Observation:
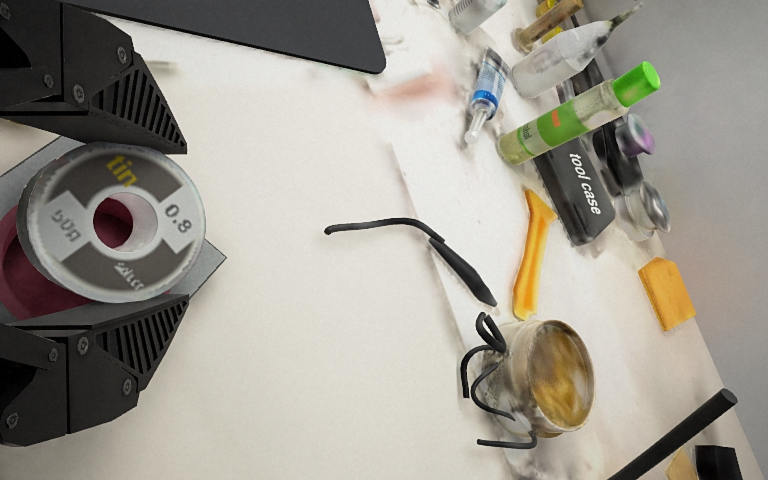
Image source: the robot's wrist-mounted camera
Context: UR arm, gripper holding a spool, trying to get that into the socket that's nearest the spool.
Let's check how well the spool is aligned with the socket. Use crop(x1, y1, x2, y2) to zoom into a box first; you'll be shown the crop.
crop(0, 130, 310, 440)
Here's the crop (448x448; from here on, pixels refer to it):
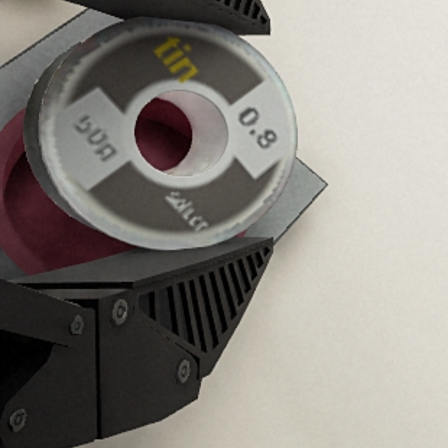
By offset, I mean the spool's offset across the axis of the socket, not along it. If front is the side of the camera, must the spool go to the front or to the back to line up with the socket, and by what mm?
To the front, 10.9 mm.
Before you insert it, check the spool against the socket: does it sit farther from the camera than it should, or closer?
Farther
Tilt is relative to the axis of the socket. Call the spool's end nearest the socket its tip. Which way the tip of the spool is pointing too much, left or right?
It points too much to the left.
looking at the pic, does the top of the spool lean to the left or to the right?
right
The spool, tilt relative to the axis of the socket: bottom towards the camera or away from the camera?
away
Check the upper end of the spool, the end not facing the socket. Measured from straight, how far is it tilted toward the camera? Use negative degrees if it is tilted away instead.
16°
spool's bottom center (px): (151, 134)
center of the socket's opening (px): (130, 187)
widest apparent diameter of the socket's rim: 236 px
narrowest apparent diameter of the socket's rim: 196 px
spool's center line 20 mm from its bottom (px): (171, 135)
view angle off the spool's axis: 13 degrees
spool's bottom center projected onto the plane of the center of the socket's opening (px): (143, 152)
